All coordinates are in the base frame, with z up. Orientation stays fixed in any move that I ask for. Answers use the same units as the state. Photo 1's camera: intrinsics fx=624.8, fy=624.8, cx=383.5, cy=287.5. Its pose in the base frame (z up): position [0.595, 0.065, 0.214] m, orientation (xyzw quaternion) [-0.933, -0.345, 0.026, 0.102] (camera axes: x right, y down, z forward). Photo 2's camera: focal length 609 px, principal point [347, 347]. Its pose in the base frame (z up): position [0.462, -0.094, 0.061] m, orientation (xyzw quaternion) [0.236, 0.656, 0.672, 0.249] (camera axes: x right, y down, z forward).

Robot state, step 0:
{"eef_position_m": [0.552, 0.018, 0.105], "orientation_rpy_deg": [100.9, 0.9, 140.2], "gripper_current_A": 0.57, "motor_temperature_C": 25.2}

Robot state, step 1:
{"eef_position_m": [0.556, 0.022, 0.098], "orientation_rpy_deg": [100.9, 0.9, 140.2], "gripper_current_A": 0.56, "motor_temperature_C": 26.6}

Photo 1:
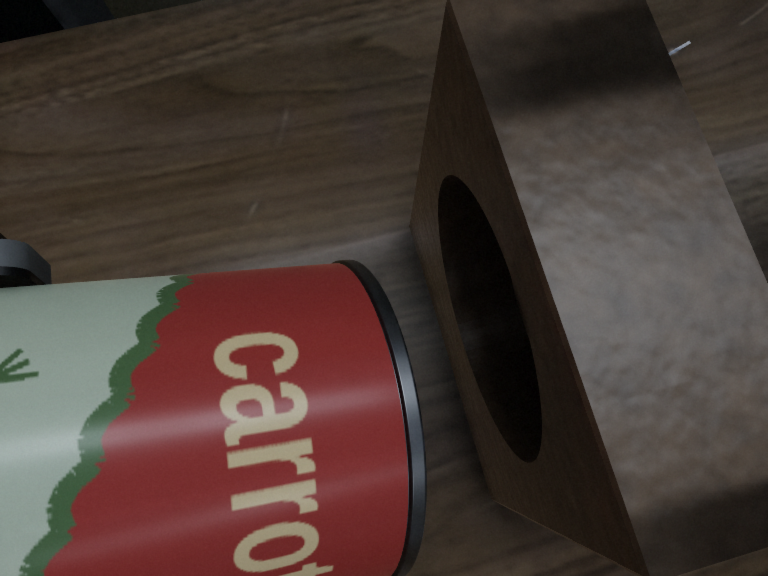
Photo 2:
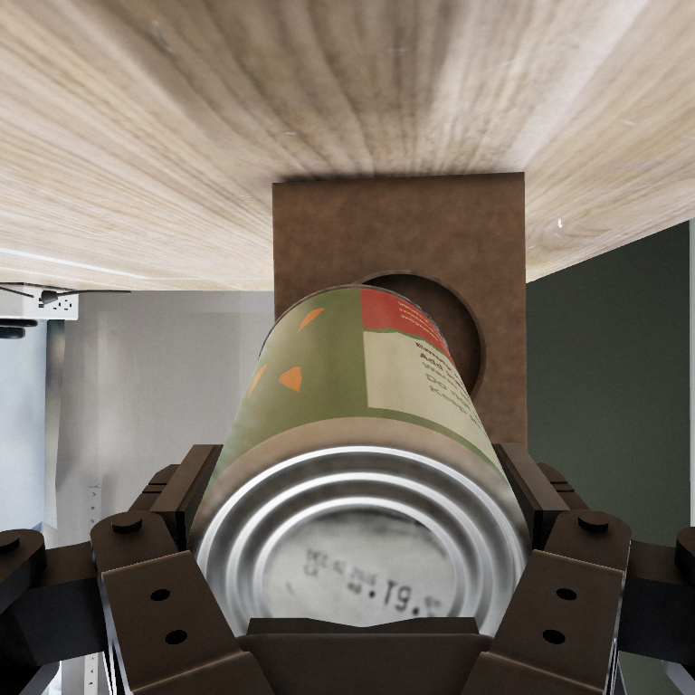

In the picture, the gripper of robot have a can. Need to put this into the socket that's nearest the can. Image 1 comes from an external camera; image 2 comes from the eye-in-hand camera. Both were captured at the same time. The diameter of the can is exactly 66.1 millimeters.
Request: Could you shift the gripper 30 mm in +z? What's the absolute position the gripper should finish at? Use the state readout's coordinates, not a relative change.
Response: [0.556, 0.022, 0.128]
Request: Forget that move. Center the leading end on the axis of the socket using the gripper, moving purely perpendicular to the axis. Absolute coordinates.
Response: [0.545, 0.030, 0.091]
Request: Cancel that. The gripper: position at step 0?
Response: [0.552, 0.018, 0.105]
